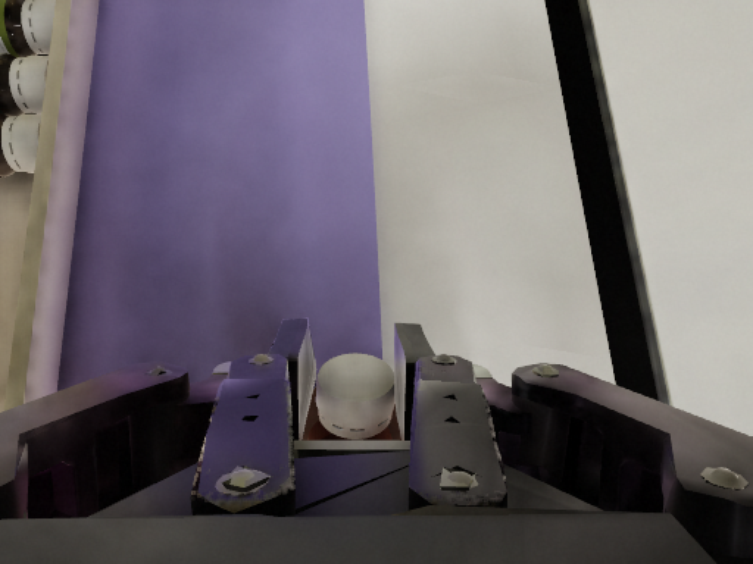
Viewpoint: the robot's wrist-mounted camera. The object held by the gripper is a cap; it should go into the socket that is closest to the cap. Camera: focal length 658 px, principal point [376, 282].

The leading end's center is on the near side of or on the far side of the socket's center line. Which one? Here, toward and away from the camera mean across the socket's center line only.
far side

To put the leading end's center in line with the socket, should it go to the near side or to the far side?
near side

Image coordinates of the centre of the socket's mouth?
[350, 438]

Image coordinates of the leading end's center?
[355, 413]

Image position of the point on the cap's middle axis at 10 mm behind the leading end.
[356, 385]

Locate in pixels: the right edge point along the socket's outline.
[391, 439]

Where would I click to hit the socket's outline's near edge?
[349, 471]

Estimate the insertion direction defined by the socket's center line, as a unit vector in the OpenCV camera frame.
[-0.04, 0.85, 0.53]

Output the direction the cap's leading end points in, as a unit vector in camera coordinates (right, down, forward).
[-0.04, 0.86, 0.51]

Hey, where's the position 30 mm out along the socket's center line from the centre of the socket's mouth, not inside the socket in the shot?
[351, 352]

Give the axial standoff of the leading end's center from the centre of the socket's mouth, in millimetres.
2.6 mm

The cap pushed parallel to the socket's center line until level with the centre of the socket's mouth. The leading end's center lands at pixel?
[355, 420]
